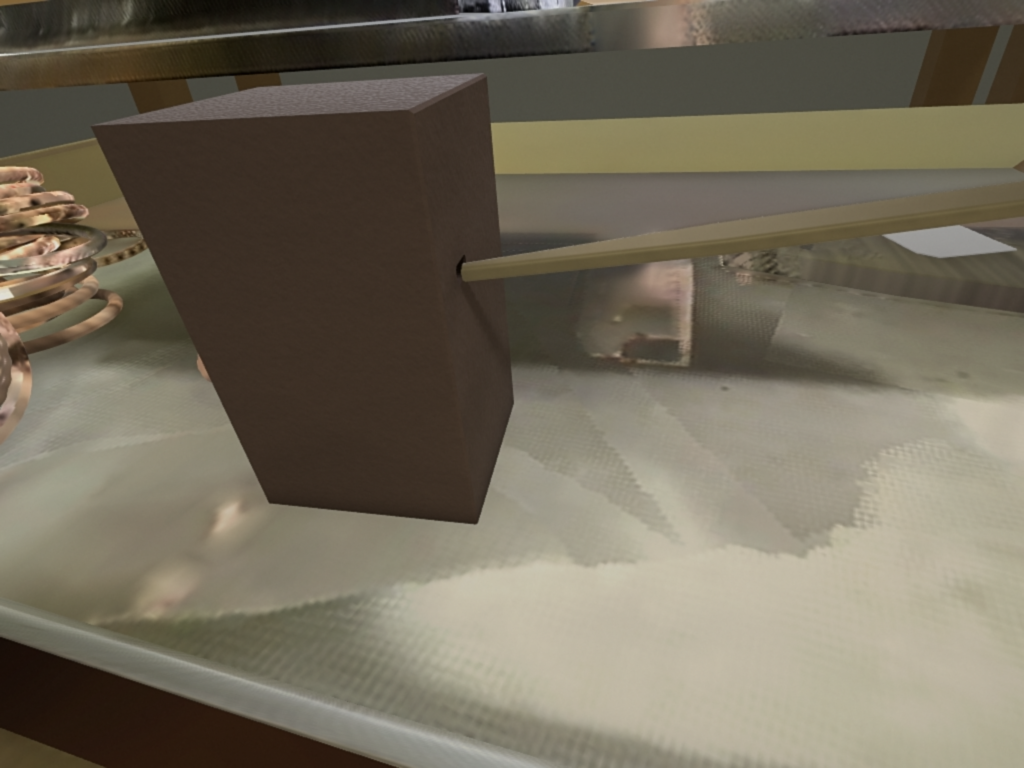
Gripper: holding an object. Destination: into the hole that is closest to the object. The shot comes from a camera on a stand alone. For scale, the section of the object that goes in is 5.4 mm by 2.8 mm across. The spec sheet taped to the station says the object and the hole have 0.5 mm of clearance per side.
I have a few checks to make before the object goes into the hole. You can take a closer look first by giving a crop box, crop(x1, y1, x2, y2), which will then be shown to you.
crop(380, 150, 590, 360)
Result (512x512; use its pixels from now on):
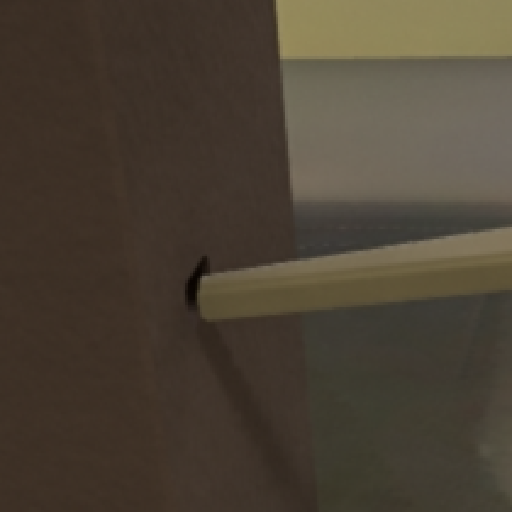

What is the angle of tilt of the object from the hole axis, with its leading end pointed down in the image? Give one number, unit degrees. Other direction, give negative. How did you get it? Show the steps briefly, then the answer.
Leading end at (200, 299)
10 mm back along its center line: (344, 280)
If it were straight, that would be at (343, 300)
The difference has a component of 20.6 px up in the image
At about 15.03 px/mm, that's 20.6 / 15.03 = 1.4 mm
Its tail end leans asin(1.4 / 10) = 8° that way, so its leading end points down in the image
Final answer: 8

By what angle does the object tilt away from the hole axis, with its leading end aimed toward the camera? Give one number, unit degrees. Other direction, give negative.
8

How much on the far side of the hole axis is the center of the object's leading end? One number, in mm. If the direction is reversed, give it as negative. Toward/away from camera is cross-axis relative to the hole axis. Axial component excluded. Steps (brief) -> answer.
Leading end at (200, 299), hole at (199, 292)
Gap along the axis ≈ 0.9 mm
Pushed straight in, it lands at (187, 299)
Its miss has a component of 11.5 px toward the camera
Scale that way ≈ 4.13 px/mm
Offset = 11.5 / 4.13 = 2.8 mm
Final answer: -2.8
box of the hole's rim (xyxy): [185, 255, 211, 330]
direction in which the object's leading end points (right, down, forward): [-0.99, 0.11, 0.08]
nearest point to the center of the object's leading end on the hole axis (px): (211, 292)
